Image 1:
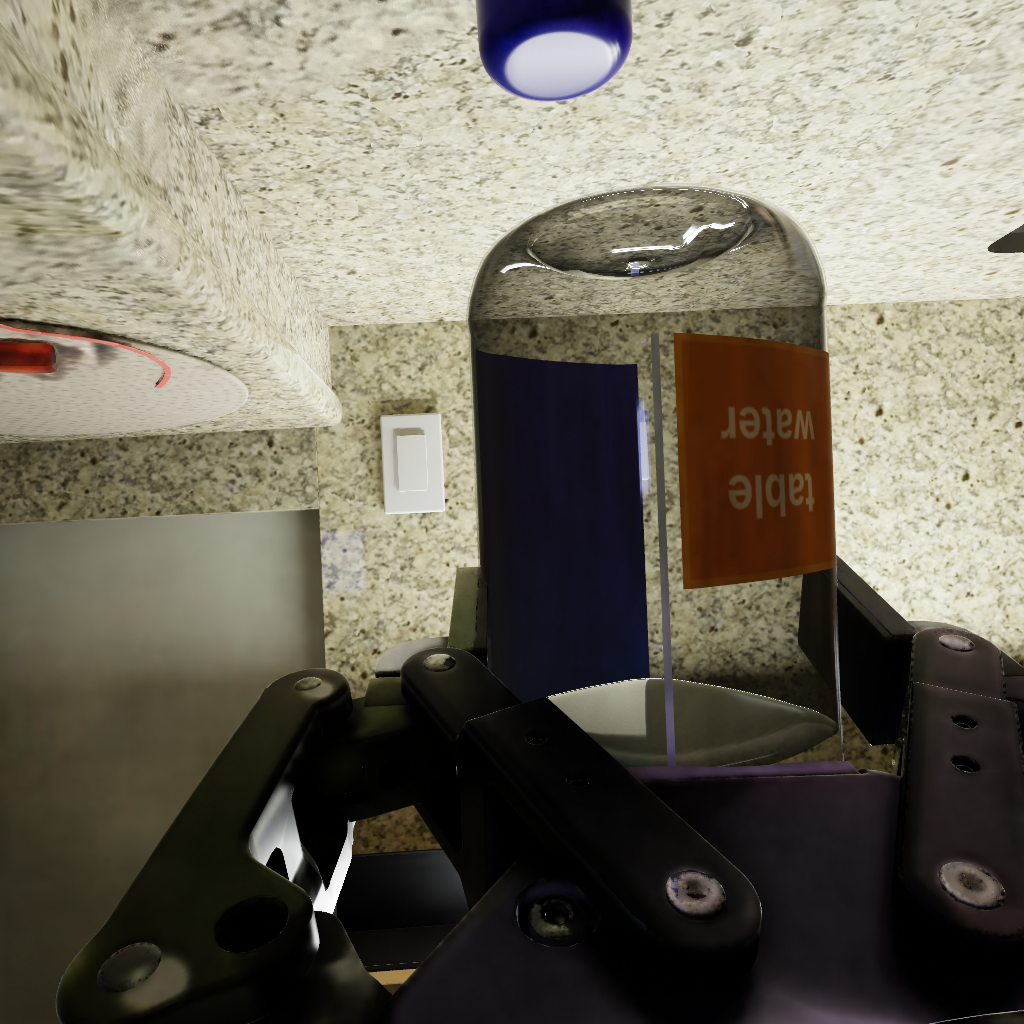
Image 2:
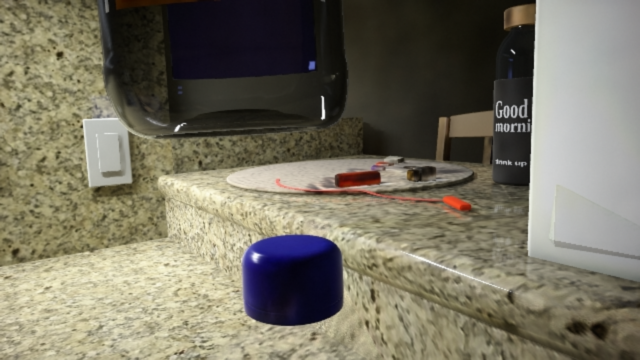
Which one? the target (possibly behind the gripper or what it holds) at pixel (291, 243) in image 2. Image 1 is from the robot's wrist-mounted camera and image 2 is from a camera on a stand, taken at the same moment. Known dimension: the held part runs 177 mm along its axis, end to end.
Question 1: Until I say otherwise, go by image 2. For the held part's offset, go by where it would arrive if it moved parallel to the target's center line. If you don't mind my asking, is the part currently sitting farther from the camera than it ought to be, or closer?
closer
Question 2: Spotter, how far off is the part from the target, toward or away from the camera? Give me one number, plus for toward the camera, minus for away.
+5.7 mm
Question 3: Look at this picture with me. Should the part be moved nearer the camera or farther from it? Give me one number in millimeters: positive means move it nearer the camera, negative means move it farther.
-5.7 mm
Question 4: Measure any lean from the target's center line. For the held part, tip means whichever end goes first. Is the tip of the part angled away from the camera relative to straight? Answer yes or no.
no
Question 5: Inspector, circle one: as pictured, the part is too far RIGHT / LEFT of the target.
Left
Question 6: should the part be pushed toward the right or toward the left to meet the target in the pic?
toward the right
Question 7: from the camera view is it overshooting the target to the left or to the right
to the left
